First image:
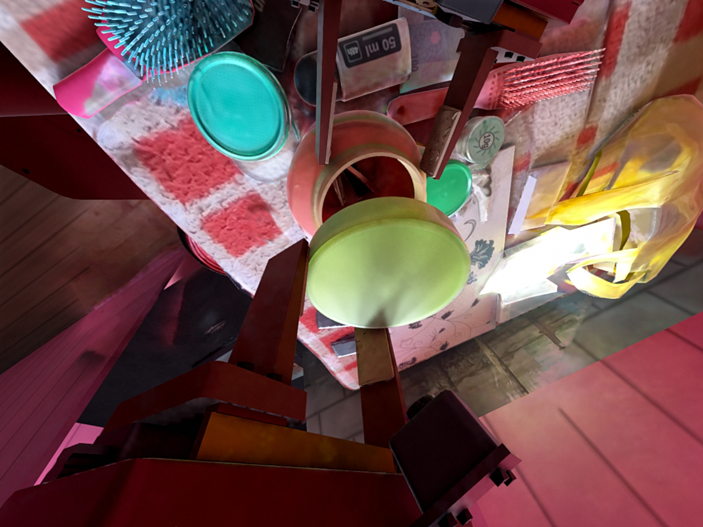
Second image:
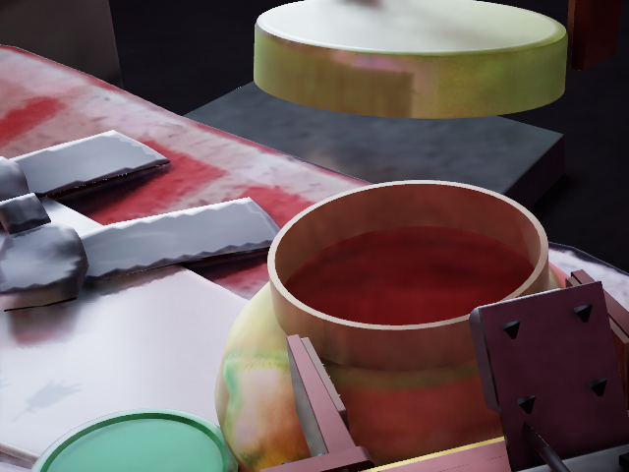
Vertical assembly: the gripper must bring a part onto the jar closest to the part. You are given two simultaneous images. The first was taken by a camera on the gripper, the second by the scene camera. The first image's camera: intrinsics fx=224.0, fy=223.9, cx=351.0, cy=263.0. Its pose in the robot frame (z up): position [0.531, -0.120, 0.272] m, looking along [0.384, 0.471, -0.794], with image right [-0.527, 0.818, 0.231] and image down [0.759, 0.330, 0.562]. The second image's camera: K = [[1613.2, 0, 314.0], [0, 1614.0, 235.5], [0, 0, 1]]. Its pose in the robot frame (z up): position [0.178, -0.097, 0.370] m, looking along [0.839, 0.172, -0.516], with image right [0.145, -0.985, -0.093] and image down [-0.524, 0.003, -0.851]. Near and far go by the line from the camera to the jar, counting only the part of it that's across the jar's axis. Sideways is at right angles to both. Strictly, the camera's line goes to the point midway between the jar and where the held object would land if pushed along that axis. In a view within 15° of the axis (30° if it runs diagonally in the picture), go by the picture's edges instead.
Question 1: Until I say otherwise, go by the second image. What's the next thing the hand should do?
Swing the part's tail end 6° left and 13° closer to the camera, pivoting on its leading end. Shift the part 3.8 mm left and 14.6 mm closer to the camera. Then guide it straight on.
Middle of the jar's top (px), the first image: (374, 213)
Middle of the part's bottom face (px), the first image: (381, 265)
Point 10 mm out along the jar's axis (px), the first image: (379, 219)
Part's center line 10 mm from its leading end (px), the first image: (384, 278)
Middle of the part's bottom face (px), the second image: (408, 80)
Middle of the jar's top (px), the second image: (406, 249)
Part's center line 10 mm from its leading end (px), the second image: (410, 44)
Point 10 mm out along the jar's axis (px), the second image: (404, 218)
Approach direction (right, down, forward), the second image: [0.09, 0.85, 0.52]
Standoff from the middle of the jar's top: 44.7 mm
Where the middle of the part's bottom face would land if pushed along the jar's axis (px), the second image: (418, 221)
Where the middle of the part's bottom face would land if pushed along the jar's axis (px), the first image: (360, 230)
